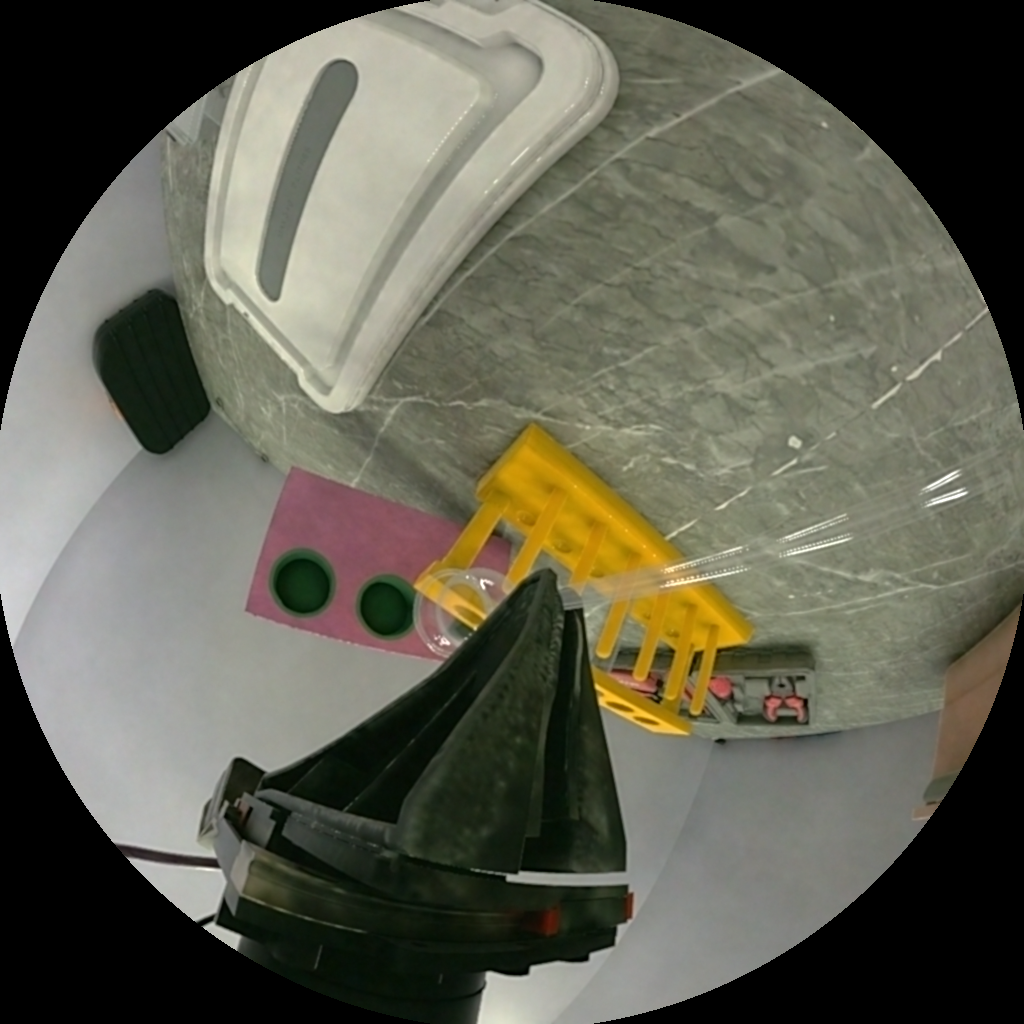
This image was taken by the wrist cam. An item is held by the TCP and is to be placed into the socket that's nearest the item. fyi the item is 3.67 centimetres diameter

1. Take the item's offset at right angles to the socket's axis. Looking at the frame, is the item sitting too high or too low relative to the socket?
Too low
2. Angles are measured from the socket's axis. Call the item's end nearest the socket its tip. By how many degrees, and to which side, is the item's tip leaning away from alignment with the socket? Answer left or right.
7 degrees, left
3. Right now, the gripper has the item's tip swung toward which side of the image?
Left
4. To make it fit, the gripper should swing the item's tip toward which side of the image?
Right
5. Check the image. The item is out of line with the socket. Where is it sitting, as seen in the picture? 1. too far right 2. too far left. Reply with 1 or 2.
1
